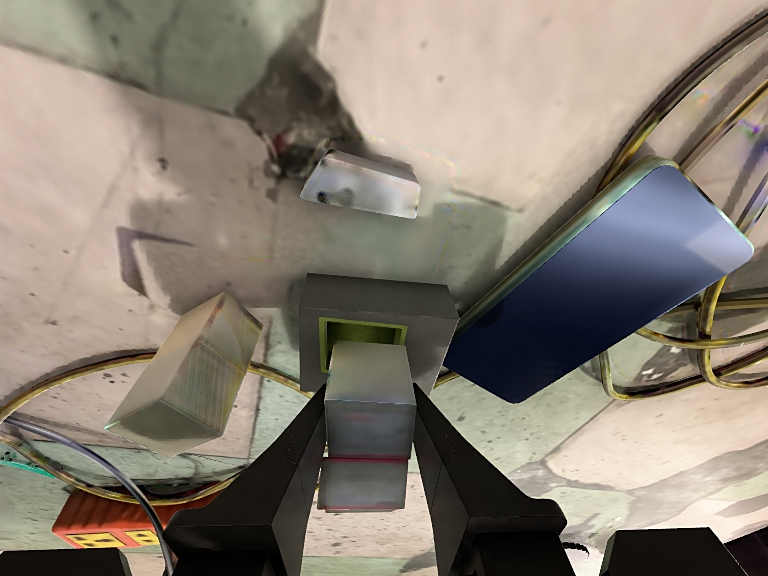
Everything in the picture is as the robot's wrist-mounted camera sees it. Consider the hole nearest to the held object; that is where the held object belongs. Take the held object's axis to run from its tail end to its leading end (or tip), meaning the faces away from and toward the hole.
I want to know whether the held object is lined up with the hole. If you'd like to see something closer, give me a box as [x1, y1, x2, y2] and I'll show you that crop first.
[260, 290, 450, 480]
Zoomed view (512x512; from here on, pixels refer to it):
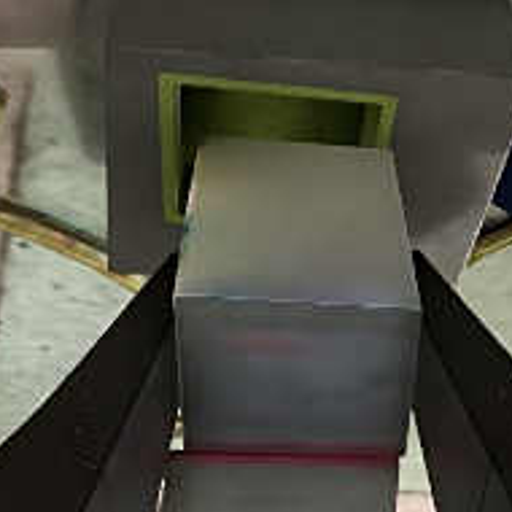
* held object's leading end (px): (295, 209)
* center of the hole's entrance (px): (273, 159)
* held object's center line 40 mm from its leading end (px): (295, 370)
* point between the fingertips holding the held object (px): (303, 263)
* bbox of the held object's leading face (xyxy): [199, 134, 398, 278]
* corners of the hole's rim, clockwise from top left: (173, 84), (390, 98), (359, 223), (166, 214)
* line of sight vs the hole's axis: 47.1°
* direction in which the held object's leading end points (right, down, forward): [-0.04, -0.41, 0.91]
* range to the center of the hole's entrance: 18.2 cm
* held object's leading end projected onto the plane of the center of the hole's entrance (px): (293, 167)
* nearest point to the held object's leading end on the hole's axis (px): (274, 201)

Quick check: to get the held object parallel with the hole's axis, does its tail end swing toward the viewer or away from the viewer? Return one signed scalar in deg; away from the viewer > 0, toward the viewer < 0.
+12.0

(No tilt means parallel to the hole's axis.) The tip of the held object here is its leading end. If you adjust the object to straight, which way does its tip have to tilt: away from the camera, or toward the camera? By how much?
Toward the camera, 12.0 degrees

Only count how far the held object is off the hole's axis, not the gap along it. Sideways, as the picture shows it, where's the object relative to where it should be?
Too far right

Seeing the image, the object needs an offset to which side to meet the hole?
The left

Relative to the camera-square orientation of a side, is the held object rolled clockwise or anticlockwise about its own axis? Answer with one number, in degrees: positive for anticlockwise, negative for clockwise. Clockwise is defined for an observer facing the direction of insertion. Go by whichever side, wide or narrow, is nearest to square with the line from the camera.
-3.4

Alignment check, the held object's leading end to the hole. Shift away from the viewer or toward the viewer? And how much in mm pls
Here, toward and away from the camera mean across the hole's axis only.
toward, 2.7 mm

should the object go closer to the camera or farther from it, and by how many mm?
closer to the camera, 2.7 mm
